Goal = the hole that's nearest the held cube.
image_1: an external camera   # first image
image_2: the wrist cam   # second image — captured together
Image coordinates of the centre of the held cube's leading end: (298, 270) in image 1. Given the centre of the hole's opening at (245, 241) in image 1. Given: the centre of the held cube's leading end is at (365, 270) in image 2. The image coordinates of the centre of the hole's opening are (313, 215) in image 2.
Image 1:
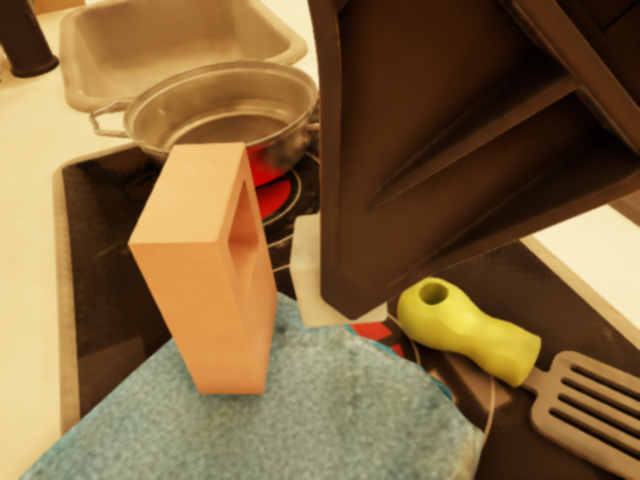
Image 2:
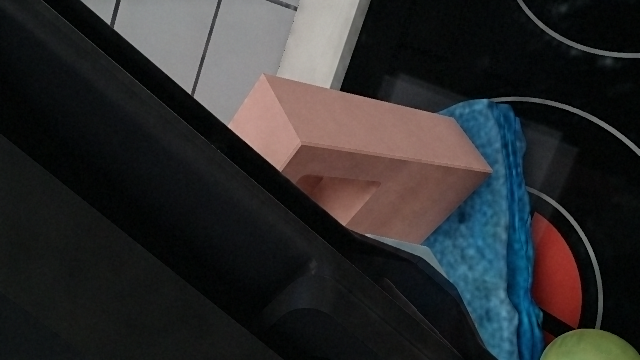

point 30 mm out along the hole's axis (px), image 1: (352, 239)
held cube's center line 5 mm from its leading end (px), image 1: (316, 269)
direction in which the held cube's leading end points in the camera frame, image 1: [-0.99, 0.10, 0.12]
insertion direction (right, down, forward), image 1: [-1.00, 0.02, 0.10]
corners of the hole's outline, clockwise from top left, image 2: (303, 173), (383, 182), (322, 250), (242, 250)
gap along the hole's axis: 14 mm
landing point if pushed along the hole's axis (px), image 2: (339, 223)
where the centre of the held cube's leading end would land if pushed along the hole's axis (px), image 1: (250, 271)
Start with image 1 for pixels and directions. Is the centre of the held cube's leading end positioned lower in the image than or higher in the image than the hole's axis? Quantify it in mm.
9 mm lower
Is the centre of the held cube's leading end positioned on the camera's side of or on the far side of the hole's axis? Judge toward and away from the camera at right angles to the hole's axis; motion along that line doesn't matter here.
far side
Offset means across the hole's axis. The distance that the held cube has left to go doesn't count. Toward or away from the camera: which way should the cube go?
Toward the camera
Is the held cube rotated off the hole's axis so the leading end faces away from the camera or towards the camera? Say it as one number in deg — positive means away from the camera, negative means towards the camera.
1.5
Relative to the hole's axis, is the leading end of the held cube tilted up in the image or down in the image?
down
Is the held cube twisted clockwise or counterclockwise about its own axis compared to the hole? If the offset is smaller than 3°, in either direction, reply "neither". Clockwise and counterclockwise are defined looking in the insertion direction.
clockwise
